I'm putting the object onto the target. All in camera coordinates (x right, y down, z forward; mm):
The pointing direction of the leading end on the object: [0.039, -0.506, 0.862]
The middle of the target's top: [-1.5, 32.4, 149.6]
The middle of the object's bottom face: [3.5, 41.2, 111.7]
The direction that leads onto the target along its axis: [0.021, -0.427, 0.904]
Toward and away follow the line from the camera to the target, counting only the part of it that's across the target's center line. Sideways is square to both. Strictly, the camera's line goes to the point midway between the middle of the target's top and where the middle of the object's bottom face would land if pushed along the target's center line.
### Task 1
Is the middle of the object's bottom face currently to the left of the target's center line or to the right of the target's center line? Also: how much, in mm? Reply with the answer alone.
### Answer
Right, 6 mm

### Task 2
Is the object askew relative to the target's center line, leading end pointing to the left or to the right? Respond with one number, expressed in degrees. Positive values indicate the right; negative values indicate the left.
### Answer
+1.0

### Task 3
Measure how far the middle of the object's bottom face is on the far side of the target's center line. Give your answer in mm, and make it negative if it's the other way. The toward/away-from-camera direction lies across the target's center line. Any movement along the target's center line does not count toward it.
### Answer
-8

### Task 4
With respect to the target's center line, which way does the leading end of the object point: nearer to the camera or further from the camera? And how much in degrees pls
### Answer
Nearer, 5.1°
